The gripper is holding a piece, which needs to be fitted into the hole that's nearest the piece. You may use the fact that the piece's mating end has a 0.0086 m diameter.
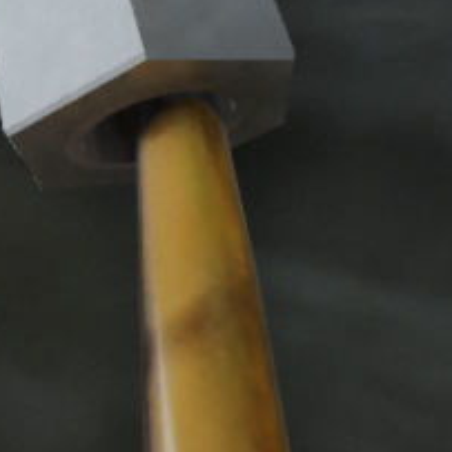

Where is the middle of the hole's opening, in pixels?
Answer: (159, 129)
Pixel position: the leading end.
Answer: (180, 121)
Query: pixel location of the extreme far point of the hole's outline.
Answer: (168, 155)
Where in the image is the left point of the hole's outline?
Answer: (82, 152)
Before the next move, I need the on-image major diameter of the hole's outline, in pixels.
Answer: 159
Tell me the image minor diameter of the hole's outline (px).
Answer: 60
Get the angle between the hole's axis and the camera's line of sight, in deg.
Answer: 68.1
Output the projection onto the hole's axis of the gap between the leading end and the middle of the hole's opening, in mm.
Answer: 1.3
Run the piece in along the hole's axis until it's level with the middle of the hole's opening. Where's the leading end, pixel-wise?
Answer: (176, 108)
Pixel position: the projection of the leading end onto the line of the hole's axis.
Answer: (163, 142)
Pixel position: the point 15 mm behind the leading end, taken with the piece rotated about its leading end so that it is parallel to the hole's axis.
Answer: (231, 296)
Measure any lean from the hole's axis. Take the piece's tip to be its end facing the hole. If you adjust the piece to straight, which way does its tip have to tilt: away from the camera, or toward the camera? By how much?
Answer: Toward the camera, 18.5 degrees
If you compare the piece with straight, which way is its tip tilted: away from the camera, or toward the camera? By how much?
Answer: Away from the camera, 18.5 degrees
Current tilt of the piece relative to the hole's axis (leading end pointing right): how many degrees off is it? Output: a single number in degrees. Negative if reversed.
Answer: +7.9
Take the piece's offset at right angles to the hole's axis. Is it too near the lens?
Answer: Yes
